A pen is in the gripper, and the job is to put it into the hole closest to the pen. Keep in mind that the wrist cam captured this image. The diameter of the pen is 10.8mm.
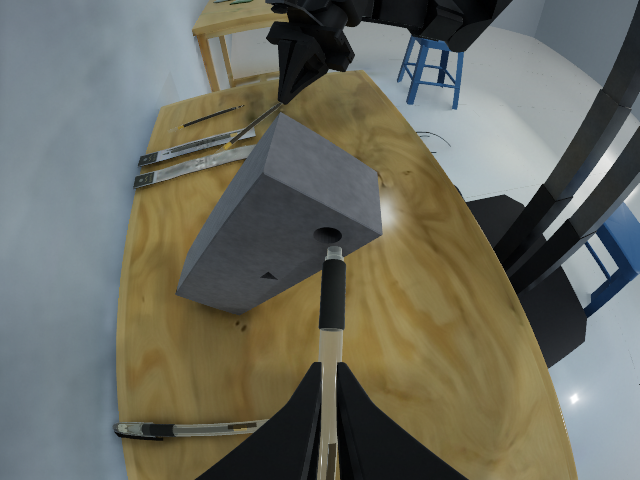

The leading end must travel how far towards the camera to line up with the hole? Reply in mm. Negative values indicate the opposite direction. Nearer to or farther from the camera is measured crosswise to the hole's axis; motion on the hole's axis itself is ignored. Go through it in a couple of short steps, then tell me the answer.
Leading end at (334, 249), hole at (327, 235)
Gap along the axis ≈ 1.6 mm
Pushed straight in, it lands at (334, 246)
Its miss has a component of 10.1 px farther from the camera
Scale that way ≈ 1.21 px/mm
Offset = 10.1 / 1.21 = 8.3 mm
Final answer: +8.3
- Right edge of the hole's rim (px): (342, 236)
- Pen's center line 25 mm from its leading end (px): (332, 302)
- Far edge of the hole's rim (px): (327, 243)
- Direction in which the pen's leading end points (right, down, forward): [0.05, -0.90, 0.44]
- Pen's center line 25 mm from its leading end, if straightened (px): (332, 300)
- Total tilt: 7°
